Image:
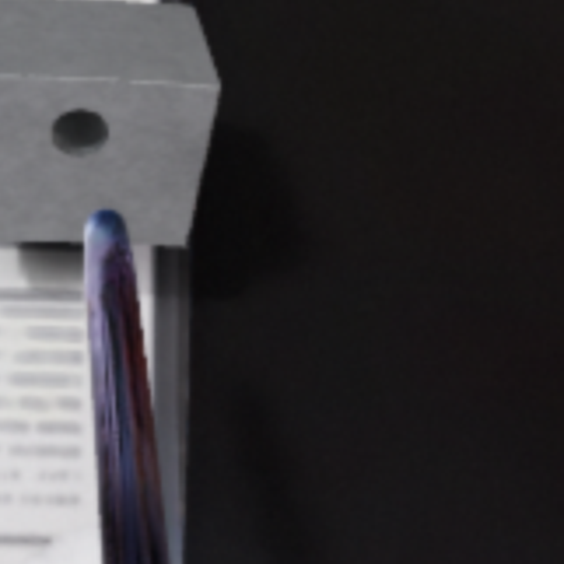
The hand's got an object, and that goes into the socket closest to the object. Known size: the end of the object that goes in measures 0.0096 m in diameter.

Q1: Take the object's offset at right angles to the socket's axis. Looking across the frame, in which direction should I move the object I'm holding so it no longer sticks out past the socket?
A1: To the left.

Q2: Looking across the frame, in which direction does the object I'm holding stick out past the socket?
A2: To the right.

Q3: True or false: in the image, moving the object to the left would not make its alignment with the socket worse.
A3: True

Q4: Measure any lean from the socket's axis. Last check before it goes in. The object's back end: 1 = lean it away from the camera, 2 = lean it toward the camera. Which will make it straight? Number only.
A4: 1
